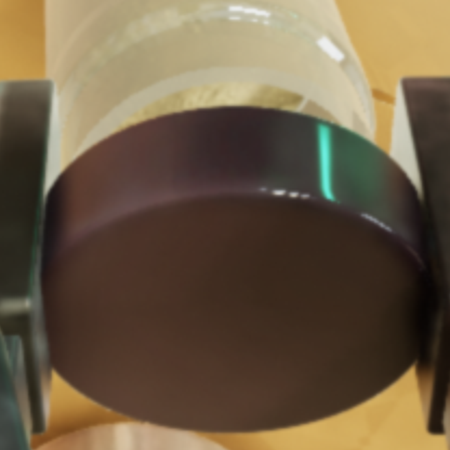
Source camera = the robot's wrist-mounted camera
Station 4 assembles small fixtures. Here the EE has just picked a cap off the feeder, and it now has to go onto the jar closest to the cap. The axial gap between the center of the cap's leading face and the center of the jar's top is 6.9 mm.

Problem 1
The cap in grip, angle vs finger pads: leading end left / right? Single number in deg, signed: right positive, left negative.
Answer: 0
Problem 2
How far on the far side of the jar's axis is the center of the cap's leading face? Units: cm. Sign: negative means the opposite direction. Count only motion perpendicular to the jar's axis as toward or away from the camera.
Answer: -0.02
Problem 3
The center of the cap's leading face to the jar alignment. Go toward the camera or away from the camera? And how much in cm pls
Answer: Away, 0.02 cm
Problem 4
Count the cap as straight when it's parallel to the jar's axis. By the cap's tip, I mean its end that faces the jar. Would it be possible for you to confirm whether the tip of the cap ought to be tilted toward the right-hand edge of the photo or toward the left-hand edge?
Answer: It ought to be tilted toward the left-hand edge.
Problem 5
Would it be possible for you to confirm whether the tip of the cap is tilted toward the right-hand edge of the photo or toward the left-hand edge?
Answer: It is tilted toward the right-hand edge.
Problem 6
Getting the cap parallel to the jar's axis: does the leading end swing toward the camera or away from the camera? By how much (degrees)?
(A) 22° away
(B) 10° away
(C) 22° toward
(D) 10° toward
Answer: B
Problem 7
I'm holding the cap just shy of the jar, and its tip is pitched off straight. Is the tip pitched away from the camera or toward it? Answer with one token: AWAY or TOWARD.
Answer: TOWARD
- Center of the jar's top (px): (224, 203)
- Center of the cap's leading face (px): (230, 240)
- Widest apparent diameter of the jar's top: 326 px
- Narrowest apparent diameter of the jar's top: 252 px
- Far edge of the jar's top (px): (247, 321)
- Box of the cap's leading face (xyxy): [37, 103, 424, 351]
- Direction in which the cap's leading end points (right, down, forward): [0.00, -0.69, 0.72]
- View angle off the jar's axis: 39°
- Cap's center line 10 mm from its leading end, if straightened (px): (241, 299)
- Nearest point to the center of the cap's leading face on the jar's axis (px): (231, 240)
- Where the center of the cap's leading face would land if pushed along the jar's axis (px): (222, 202)
